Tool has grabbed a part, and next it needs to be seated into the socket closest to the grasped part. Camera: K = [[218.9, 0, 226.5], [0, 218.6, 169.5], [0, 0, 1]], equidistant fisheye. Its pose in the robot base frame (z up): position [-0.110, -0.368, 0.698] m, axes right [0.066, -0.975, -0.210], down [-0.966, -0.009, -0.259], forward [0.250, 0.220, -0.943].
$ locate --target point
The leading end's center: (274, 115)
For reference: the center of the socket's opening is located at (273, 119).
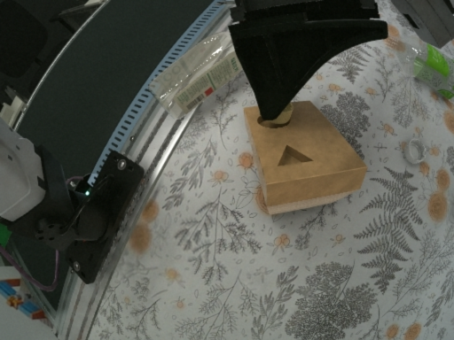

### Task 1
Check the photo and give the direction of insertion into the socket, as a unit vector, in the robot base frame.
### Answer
[-0.56, 0.00, -0.83]
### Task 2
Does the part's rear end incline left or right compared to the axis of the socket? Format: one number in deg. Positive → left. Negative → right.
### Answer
-15
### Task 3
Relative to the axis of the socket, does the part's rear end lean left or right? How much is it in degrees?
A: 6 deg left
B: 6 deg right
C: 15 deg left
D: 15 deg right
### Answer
D
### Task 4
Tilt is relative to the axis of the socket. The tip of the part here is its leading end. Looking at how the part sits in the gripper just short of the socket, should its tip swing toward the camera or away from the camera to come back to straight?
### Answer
Its tip should swing 5° toward the camera.
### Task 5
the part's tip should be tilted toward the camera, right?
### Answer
yes
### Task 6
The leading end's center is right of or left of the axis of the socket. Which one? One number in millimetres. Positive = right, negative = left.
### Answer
0.3
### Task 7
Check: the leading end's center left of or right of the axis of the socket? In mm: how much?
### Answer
Right, 0.3 mm
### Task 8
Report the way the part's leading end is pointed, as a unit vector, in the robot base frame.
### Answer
[-0.47, 0.25, -0.84]
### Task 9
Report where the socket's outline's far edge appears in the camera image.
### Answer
(273, 112)
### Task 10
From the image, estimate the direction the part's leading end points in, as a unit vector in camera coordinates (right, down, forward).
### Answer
[-0.10, 0.67, 0.73]
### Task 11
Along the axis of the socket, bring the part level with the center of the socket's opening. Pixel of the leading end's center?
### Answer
(274, 119)
